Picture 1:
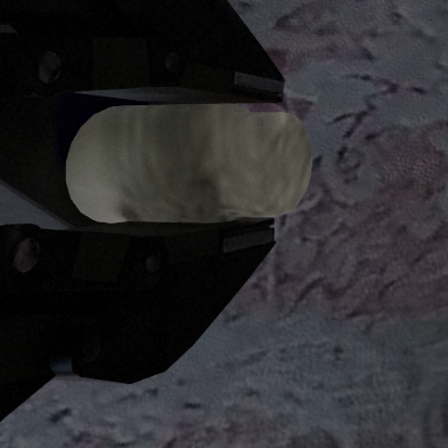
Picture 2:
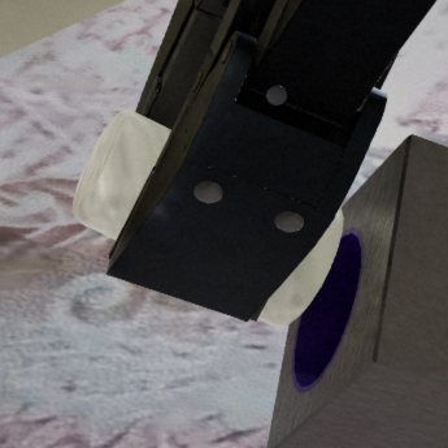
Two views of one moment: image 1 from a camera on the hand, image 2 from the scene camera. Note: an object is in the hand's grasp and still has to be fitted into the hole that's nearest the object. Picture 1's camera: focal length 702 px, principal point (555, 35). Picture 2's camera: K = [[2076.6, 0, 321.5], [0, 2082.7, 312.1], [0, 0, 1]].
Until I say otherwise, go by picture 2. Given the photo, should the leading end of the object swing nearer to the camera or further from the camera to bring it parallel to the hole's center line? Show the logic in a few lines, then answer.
If it were straight, the object would be seen about 74° from end-on
It's seen about 73° from end-on
Its tail end leans 74 - 73 = 1° nearer to the camera, so its leading end points further from the camera
So: Nearer
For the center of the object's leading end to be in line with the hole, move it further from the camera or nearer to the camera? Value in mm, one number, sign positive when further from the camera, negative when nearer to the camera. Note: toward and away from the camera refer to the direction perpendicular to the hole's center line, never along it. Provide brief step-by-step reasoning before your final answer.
Picture 2: leading end at (310, 265), hole at (326, 309)
Picture 1: leading end at (112, 163), hole at (107, 125)
Let g be the gap along the axis, d the offset away from picture 2's camera, and s the offset downward in picture 2
s ≈ -6.7 mm
In picture 2 it looks 5.4 mm out along the axis: 0.96 g + 0.28 d = 5.4
In picture 1 it looks 8.4 mm across the axis (down is positive): 0.88 d - 0.47 s = 8.4
Solving: g = 3.9 mm, d = 6.0 mm
So: -6.0
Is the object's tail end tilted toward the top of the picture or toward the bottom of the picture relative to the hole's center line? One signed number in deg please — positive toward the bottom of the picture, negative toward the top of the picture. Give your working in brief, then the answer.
Leading end at (310, 265)
30 mm back along its center line: (166, 195)
If it were straight, that would be at (158, 213)
The difference has a component of 19.0 px toward the top of the picture
At about 5.6 px/mm, that's 19.0 / 5.6 = 3.4 mm
Its tail end leans asin(3.4 / 30) = 7° that way, so its leading end points toward the bottom of the picture
So: -7
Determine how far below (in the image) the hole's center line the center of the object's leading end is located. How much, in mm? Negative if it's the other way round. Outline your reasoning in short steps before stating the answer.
Leading end at (310, 265), hole at (326, 309)
Gap along the axis ≈ 3.9 mm
Pushed straight in, it lands at (329, 272)
Its miss has a component of 36.6 px toward the top of the picture
Scale that way ≈ 5.49 px/mm
Offset = 36.6 / 5.49 = 6.7 mm
So: -6.7
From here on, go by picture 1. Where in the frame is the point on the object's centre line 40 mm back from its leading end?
(271, 163)
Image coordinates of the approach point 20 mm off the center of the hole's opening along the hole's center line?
(189, 122)
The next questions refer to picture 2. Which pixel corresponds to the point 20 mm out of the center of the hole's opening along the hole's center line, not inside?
(225, 275)
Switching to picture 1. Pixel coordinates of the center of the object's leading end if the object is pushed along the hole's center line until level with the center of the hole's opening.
(95, 163)
